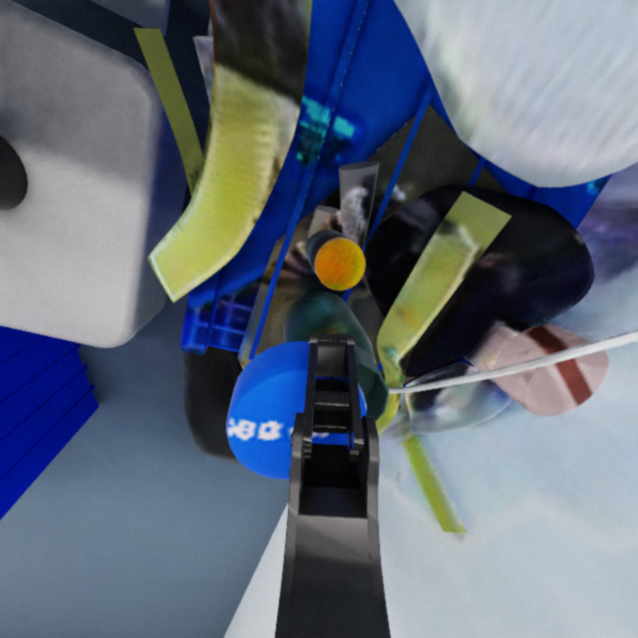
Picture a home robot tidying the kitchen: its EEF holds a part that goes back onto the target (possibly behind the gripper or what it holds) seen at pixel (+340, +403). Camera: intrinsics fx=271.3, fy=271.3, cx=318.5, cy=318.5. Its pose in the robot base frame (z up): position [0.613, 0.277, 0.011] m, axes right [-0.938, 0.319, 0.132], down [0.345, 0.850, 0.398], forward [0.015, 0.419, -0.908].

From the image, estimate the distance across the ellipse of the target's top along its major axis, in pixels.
99
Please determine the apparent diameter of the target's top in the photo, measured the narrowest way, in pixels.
76
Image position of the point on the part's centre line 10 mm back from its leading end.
[298, 407]
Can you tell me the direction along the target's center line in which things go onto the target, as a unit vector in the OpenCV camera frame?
[-0.13, -0.40, 0.91]
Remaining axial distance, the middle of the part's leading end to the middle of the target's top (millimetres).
8.7 mm
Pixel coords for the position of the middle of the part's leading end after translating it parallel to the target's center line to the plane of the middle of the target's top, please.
[295, 386]
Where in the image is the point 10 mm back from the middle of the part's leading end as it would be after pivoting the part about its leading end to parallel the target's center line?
[297, 407]
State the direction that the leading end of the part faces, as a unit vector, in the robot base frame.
[0.05, 0.00, -1.00]
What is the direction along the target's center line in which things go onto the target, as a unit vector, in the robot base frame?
[0.00, 0.00, -1.00]
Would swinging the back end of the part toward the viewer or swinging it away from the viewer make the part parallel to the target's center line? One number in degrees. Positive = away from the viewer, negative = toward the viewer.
+1
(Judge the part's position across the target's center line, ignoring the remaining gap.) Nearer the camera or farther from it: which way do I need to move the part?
Farther from it.
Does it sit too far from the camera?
No.
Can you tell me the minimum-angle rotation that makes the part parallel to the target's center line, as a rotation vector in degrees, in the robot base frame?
[0, 3, 0]
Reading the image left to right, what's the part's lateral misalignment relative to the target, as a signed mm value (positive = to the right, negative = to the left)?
-26.3 mm
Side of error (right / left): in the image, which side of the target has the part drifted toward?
Left
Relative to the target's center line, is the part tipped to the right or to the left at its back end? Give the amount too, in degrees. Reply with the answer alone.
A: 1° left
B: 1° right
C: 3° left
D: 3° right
D
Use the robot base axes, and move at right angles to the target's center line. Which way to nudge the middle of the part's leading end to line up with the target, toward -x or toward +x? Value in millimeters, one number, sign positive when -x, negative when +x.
+22.4
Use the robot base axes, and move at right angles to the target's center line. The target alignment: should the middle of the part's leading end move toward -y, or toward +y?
+y
